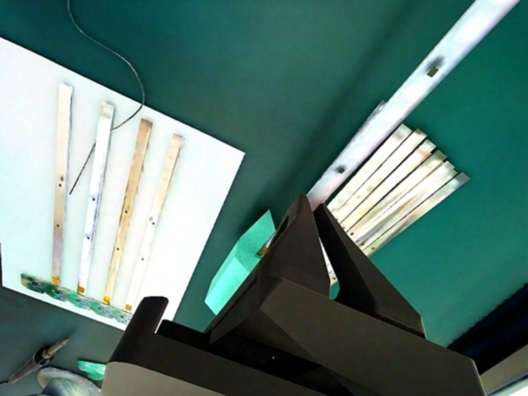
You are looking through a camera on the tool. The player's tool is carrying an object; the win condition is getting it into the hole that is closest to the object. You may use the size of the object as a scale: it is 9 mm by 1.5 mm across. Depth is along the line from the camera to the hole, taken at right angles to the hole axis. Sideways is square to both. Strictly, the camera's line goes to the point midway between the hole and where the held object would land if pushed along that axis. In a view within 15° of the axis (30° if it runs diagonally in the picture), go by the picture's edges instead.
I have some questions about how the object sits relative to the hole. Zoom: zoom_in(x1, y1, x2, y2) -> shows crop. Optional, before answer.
zoom_in(200, 210, 300, 310)
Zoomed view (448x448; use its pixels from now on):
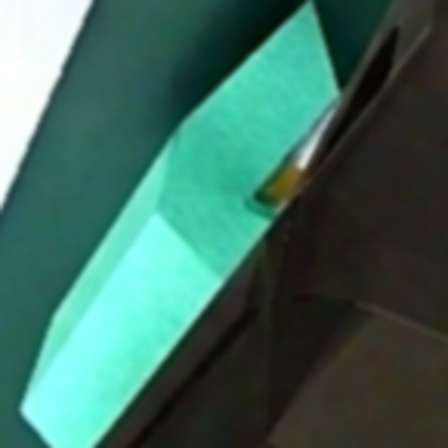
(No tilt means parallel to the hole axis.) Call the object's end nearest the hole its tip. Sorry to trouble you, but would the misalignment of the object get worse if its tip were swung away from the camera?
Yes
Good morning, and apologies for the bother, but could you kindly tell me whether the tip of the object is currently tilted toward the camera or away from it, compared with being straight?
Away
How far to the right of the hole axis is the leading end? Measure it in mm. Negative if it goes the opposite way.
-0.2
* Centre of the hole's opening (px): (273, 216)
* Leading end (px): (279, 206)
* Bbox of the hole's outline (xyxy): [243, 197, 302, 236]
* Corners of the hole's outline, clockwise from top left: (245, 197), (302, 225), (300, 236), (243, 208)
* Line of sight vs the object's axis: 34.0°
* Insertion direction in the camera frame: [-0.48, 0.74, 0.48]
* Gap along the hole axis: 2.2 mm
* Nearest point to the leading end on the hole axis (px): (279, 207)
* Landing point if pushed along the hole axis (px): (272, 215)
